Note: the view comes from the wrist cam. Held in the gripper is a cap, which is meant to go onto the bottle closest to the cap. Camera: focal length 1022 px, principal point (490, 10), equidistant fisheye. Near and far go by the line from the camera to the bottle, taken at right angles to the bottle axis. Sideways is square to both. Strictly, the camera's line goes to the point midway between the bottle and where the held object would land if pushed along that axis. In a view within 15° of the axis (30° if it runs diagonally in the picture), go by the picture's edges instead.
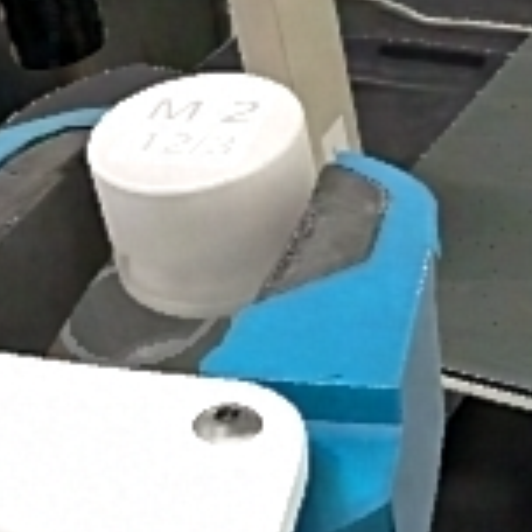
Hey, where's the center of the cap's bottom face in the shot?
(222, 245)

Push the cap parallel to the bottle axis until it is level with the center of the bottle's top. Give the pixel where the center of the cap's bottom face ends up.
(238, 307)

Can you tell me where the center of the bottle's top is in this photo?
(140, 308)

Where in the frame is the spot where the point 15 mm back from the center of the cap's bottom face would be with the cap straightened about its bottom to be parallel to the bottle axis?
(205, 180)

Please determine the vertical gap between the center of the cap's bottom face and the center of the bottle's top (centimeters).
1.56

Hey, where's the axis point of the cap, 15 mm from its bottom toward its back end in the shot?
(206, 181)

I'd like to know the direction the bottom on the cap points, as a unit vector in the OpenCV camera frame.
[0.05, 0.90, 0.43]
